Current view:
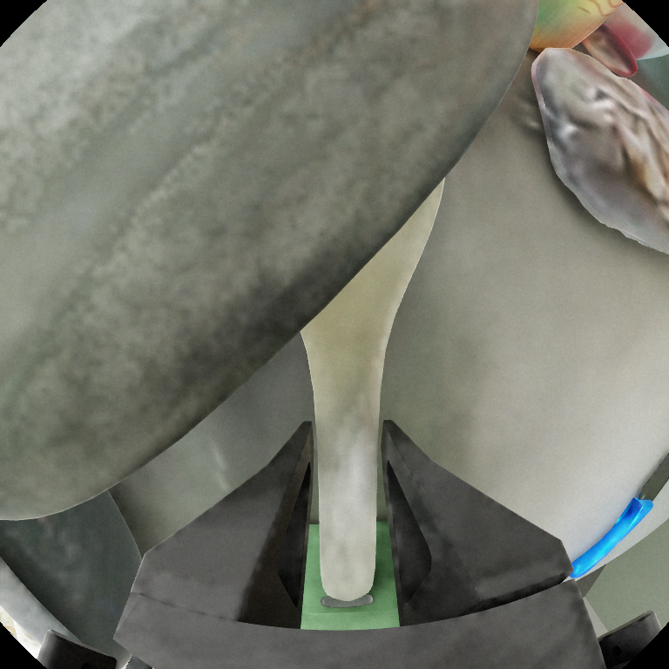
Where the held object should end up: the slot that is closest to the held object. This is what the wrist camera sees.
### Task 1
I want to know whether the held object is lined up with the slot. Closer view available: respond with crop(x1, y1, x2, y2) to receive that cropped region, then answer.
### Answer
crop(250, 470, 420, 640)
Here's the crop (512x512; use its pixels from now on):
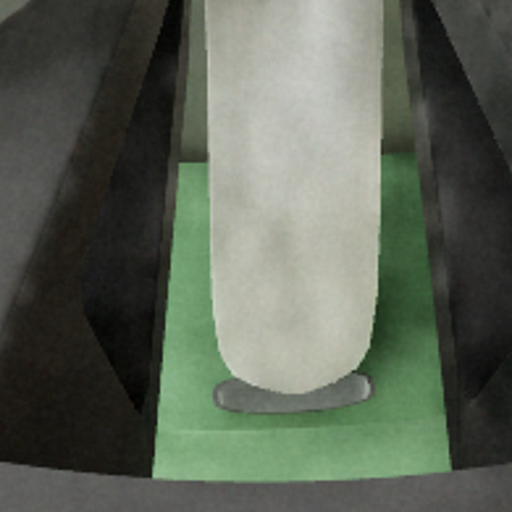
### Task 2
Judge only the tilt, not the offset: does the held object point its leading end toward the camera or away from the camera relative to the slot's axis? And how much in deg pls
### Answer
toward, 1°
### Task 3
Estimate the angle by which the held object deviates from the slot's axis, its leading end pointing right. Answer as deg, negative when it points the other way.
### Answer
0
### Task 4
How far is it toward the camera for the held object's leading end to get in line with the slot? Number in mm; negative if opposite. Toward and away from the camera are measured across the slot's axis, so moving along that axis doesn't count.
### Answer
1.5
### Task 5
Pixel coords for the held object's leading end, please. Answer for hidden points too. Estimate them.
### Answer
(294, 376)
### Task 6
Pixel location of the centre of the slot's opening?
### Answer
(294, 392)
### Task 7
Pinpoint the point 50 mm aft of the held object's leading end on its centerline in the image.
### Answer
(295, 204)
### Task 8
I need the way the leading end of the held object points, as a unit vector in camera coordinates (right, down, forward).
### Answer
[0.02, 0.99, 0.15]
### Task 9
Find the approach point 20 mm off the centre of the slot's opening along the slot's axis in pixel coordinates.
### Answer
(294, 336)
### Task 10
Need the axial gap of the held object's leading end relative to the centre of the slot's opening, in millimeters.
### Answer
3.4 mm
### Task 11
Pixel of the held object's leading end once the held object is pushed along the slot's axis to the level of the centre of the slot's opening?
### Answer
(294, 385)
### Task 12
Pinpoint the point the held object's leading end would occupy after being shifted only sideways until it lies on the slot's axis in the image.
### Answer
(294, 383)
